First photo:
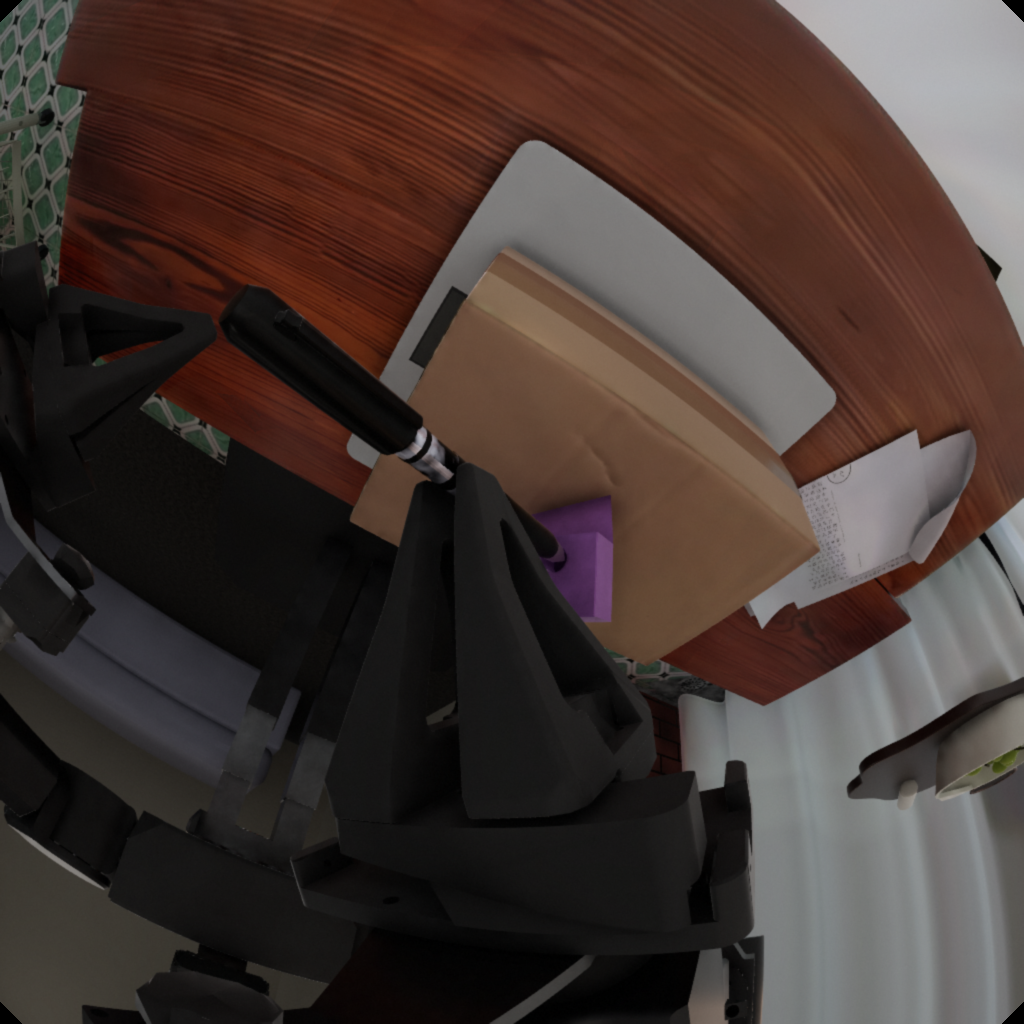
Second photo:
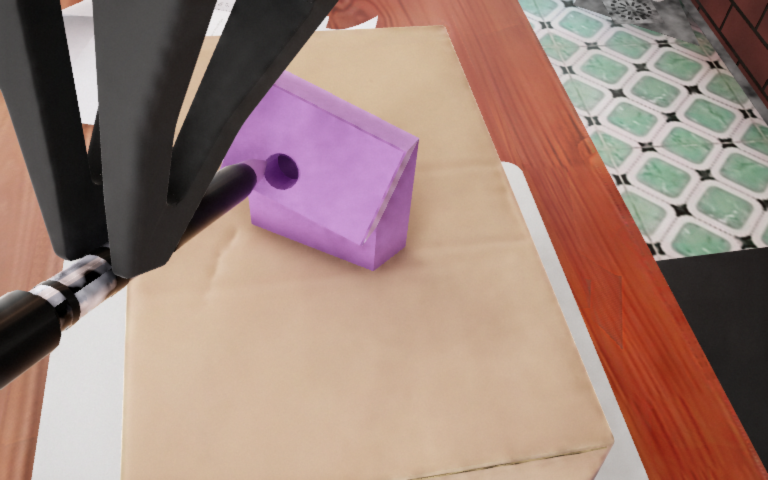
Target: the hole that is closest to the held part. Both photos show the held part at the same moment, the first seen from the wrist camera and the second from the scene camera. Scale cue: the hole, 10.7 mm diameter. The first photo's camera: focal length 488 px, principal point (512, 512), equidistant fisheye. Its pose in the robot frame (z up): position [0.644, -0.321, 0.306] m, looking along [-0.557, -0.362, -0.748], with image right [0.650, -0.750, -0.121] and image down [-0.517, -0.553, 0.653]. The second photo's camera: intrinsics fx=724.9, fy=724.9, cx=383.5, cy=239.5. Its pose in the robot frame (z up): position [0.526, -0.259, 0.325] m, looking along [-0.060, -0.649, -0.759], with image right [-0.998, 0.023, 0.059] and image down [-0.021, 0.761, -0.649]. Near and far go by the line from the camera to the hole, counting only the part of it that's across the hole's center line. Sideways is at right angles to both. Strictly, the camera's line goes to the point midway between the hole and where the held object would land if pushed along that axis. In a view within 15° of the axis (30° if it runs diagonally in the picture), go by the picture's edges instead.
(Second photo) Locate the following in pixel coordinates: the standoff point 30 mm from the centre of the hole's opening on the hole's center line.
(236, 201)
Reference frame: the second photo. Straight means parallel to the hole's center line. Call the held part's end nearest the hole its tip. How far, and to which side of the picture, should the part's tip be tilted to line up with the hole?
2.8° to the left
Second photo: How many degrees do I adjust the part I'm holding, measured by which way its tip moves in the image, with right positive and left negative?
-2.8°
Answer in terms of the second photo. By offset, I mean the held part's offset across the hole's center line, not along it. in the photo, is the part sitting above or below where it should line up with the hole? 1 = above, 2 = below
1
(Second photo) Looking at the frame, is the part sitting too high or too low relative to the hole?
Too high
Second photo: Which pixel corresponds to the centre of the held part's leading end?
(267, 160)
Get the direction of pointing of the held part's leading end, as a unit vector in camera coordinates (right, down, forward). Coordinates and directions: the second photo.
[0.28, -0.39, 0.88]
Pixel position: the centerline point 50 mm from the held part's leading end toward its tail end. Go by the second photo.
(173, 225)
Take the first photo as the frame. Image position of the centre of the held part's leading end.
(564, 560)
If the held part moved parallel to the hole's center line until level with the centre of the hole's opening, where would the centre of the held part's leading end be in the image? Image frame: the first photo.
(565, 560)
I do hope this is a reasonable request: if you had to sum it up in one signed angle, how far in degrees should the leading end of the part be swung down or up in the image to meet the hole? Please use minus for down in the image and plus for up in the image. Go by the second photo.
-3.3°
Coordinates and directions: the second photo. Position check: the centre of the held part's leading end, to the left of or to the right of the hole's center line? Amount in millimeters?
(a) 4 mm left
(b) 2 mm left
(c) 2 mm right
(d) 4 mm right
a
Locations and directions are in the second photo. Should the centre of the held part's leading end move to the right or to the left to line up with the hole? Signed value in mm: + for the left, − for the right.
-4
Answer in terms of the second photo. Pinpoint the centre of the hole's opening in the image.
(280, 171)
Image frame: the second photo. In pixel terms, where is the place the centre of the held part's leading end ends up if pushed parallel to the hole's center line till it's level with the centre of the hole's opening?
(267, 160)
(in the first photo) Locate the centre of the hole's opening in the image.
(553, 558)
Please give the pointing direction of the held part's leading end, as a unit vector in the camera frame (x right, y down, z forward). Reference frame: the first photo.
[0.48, 0.38, 0.79]
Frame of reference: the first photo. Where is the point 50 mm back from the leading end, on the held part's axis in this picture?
(497, 508)
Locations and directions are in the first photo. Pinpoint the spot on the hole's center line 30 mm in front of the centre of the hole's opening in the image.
(514, 537)
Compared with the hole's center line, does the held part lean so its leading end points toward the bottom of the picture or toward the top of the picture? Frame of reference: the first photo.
Down
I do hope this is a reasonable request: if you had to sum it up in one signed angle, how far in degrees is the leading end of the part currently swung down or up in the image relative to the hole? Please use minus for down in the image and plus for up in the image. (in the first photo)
-4.2°
